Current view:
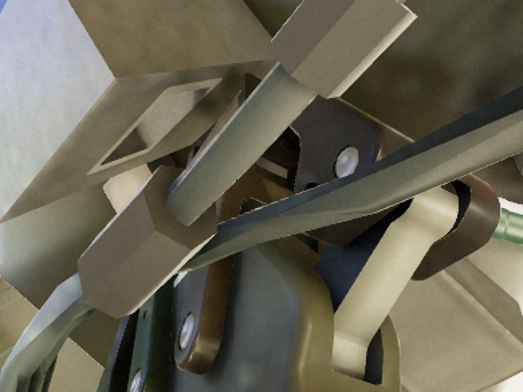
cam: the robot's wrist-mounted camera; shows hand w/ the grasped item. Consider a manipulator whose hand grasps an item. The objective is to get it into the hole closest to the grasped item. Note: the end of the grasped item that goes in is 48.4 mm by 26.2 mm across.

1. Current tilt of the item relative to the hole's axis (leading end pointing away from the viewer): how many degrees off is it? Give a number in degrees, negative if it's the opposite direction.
3

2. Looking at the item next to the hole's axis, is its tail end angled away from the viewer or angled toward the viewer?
Toward

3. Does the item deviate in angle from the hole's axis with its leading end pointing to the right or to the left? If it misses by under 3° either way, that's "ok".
Left

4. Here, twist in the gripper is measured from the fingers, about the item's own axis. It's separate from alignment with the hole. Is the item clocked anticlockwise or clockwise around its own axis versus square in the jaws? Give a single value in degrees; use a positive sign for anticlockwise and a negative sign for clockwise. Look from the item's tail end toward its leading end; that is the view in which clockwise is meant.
0

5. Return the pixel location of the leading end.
[225, 120]

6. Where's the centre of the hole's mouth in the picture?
[155, 126]

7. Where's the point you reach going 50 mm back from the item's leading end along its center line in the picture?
[308, 199]

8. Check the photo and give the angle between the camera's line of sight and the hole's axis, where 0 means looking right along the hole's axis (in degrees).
75°

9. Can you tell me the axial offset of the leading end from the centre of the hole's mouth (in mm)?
15.7 mm

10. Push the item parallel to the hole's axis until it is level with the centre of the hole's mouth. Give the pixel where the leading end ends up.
[207, 93]
